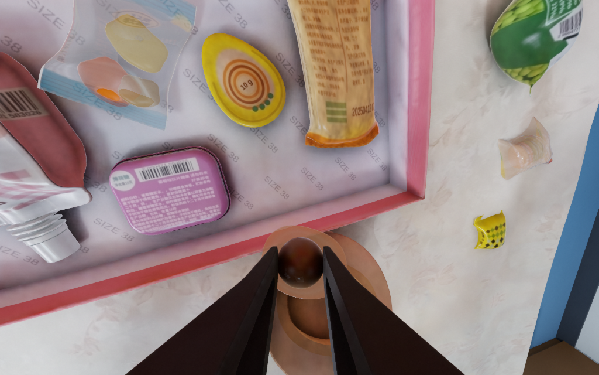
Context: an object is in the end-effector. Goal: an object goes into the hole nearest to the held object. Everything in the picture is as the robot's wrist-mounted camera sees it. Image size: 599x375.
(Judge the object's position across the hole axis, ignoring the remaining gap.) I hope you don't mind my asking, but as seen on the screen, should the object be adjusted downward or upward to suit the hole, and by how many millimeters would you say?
Downward, 23.3 mm

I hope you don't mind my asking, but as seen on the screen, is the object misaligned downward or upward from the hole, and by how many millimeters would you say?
Upward, 23.3 mm

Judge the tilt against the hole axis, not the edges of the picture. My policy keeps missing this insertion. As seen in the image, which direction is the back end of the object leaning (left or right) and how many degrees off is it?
Left, 12 degrees

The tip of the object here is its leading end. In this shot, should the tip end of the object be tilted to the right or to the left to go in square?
It should be tilted to the left.

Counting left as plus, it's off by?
17.9 mm

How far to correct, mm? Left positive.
-17.9 mm

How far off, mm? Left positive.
17.9 mm

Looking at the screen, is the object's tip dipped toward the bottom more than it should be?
No

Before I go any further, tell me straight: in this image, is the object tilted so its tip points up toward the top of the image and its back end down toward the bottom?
Yes

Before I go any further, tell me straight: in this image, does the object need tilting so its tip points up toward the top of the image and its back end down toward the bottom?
No
